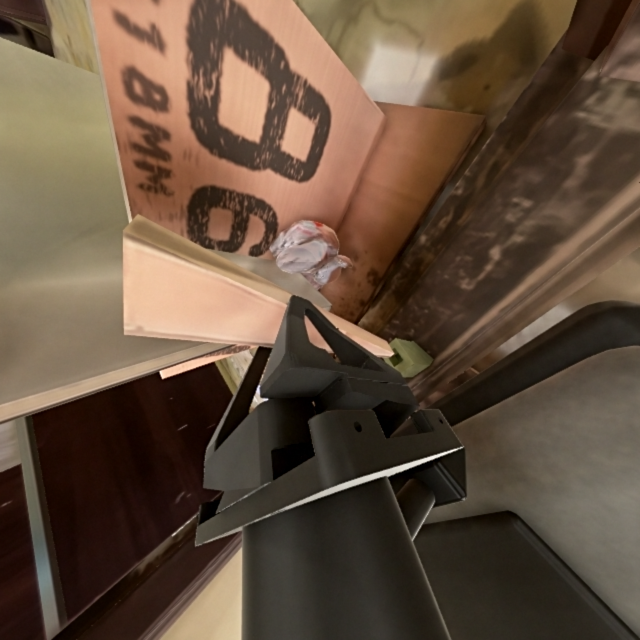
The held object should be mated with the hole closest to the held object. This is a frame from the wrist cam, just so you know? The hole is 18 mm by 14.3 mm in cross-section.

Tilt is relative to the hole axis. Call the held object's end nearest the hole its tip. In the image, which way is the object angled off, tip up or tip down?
Tip down
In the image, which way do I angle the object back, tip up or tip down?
Tip up
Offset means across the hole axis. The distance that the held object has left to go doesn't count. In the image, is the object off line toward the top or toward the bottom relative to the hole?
Toward the top
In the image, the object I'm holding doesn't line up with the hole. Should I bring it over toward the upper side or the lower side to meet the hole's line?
lower
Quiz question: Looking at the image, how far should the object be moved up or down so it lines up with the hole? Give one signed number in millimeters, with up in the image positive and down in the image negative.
-7.8 mm
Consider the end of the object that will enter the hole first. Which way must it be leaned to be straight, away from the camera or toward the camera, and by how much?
Away from the camera, 3°
